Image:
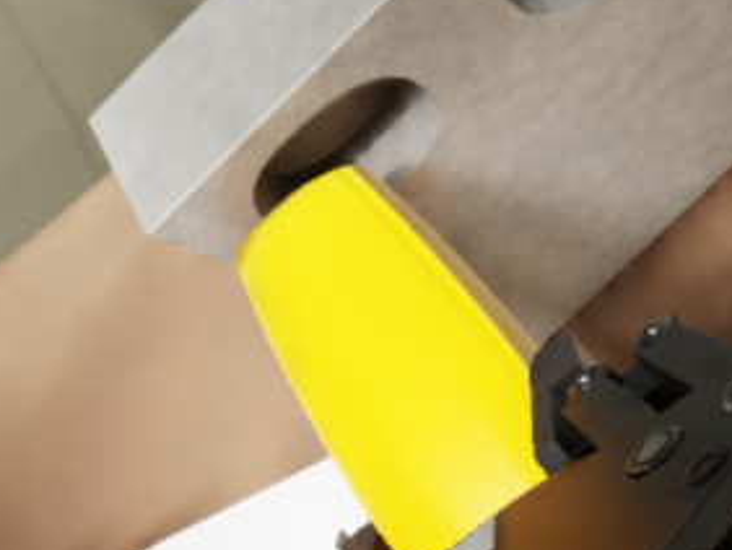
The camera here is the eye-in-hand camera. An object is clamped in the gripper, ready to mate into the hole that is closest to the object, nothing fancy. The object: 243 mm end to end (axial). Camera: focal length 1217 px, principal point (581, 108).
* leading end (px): (297, 207)
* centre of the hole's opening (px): (350, 158)
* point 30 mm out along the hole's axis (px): (441, 293)
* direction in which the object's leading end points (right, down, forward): [-0.61, -0.71, 0.35]
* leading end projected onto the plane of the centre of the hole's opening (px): (290, 195)
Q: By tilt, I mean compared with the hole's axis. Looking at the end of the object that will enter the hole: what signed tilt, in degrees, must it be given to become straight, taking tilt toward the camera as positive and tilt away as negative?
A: -13°
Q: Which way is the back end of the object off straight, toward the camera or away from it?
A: Away from the camera, by 13°.
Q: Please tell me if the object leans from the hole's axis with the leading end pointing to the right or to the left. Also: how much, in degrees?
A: 3° left
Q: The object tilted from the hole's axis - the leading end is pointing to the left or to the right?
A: left
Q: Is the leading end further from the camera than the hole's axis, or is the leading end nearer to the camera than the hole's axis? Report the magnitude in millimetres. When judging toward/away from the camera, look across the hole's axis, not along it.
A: 0.0 mm
